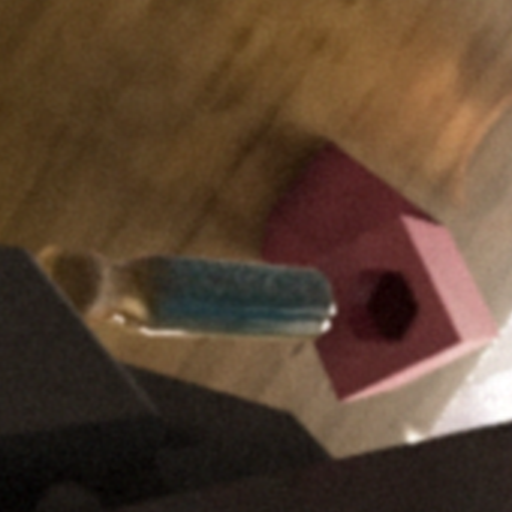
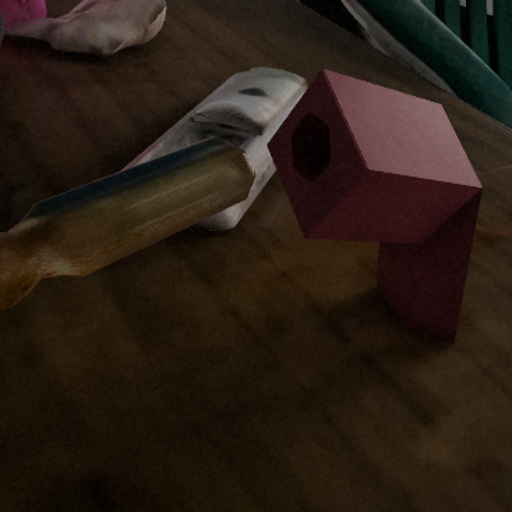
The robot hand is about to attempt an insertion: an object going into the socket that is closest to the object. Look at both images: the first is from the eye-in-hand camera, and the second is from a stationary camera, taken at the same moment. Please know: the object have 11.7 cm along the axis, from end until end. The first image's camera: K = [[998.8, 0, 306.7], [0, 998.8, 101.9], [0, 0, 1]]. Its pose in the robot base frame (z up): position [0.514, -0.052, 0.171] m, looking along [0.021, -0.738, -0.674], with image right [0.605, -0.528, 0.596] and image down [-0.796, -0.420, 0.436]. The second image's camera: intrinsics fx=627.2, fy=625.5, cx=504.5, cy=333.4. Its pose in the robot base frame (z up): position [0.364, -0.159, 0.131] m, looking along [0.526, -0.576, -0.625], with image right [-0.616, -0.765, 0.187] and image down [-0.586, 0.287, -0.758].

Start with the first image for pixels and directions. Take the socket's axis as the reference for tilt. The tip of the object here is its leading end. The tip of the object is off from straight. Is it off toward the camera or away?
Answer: toward
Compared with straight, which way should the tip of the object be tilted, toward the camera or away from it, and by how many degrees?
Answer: Away from the camera, 27°
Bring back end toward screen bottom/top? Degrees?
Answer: Toward screen bottom, 3°
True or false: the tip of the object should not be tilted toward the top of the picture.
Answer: False
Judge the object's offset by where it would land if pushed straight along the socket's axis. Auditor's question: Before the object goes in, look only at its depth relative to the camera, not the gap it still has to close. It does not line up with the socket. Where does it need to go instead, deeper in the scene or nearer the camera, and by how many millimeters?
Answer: Nearer the camera, 6.1 mm
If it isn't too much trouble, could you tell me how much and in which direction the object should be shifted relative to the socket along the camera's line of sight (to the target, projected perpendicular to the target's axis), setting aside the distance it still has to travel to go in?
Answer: 6.1 mm toward the camera
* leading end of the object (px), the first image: (318, 304)
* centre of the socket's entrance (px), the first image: (379, 306)
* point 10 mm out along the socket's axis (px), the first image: (363, 306)
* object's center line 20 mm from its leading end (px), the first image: (231, 299)
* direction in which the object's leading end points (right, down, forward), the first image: [0.74, 0.18, 0.64]
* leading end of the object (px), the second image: (241, 164)
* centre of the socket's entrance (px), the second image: (310, 147)
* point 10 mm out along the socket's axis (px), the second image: (271, 140)
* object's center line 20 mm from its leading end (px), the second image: (155, 200)
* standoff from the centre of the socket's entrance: 1.77 cm
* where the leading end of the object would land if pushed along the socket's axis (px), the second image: (312, 174)
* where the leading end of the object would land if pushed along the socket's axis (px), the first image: (349, 304)
